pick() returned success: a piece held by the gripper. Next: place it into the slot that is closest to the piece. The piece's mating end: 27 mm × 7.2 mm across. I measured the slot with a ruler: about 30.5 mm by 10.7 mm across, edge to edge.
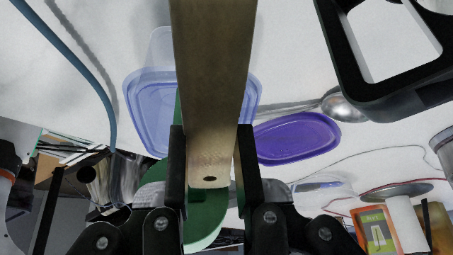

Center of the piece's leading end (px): [210, 184]
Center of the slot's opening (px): [182, 195]
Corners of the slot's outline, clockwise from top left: [159, 188], [206, 186], [206, 202], [158, 204]
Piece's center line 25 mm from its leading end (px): [210, 169]
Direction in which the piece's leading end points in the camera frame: [-0.06, 0.53, 0.85]
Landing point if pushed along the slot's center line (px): [209, 185]
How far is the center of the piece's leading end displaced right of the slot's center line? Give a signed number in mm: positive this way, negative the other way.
18
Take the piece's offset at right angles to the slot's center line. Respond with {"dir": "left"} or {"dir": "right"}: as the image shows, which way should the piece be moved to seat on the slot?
{"dir": "left"}
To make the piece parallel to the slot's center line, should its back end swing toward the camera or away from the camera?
Toward
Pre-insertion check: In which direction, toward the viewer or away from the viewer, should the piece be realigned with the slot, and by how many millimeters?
Toward the viewer, 4 mm
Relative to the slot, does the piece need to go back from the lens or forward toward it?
Forward toward the lens, 4 mm.
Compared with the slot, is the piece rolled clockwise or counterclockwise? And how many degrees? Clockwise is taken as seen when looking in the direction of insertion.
0°
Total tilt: 3°
